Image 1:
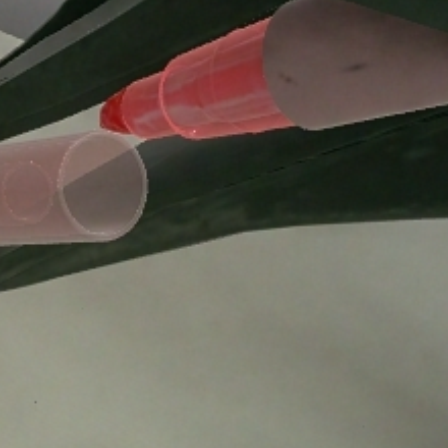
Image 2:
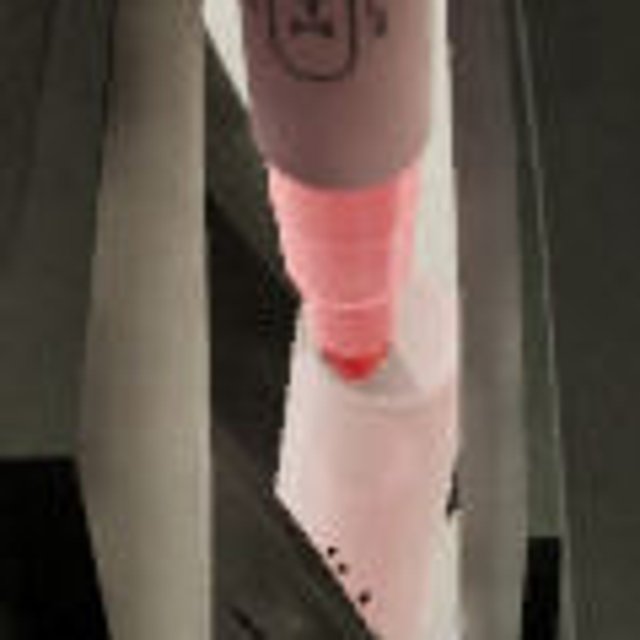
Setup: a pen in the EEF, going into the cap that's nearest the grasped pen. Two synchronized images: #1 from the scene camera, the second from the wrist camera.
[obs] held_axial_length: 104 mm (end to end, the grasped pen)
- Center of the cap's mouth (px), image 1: (103,185)
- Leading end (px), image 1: (102,118)
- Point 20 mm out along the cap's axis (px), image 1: (228,173)
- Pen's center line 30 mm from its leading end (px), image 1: (341,51)
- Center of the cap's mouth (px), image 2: (385,334)
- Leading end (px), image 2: (353,377)
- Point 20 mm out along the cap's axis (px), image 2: (412,155)
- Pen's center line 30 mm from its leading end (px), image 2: (338,85)
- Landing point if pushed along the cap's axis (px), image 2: (348,417)
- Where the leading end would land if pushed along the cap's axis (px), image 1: (76,123)

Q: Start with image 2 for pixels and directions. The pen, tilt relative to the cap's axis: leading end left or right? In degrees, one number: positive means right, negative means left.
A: +6

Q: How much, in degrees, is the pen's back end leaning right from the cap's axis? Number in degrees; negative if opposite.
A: -6

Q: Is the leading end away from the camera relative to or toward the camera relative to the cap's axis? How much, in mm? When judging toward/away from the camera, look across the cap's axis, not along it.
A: Toward, 7.5 mm

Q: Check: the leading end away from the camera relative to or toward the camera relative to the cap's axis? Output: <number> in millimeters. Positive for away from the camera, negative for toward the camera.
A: -7.5
